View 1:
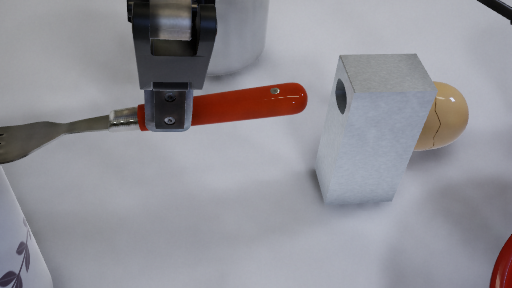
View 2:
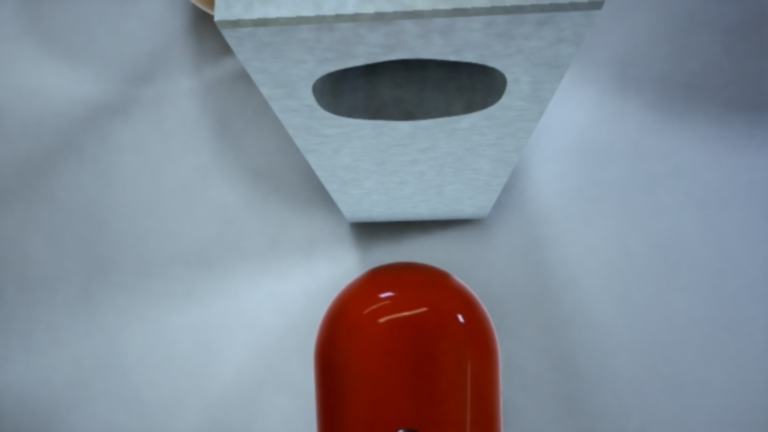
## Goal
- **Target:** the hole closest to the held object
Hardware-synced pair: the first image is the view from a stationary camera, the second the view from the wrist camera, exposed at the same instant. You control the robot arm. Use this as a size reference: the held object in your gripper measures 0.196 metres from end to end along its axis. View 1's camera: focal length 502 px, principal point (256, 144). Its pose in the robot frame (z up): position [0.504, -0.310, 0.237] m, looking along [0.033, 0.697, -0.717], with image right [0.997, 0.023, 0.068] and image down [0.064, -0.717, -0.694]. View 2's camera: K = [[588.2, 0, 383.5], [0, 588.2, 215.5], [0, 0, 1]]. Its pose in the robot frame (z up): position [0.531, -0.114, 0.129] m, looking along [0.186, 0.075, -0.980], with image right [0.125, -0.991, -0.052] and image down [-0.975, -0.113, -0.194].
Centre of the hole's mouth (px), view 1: (340, 96)
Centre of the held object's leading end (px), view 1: (307, 96)
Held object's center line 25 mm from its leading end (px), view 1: (259, 102)
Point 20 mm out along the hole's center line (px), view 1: (303, 97)
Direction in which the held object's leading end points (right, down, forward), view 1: [0.99, -0.14, 0.05]
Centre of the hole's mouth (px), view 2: (409, 94)
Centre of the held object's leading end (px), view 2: (402, 261)
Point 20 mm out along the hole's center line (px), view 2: (414, 287)
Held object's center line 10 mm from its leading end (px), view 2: (406, 364)
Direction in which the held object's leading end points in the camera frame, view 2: [-0.04, -1.00, 0.07]
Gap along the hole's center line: 17 mm
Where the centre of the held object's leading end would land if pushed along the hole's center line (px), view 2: (398, 95)
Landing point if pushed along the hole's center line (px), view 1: (340, 95)
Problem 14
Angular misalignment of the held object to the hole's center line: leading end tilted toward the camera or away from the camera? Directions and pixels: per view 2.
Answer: Toward
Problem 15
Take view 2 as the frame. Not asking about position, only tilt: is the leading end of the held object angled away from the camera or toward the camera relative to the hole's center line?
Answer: Toward
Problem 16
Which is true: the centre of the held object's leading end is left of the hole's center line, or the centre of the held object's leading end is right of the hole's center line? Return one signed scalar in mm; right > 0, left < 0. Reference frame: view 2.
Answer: -1
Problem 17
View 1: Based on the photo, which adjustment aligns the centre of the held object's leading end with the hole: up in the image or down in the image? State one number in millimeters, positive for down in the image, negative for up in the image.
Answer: 0
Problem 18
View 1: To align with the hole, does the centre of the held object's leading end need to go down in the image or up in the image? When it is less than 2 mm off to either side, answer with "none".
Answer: none
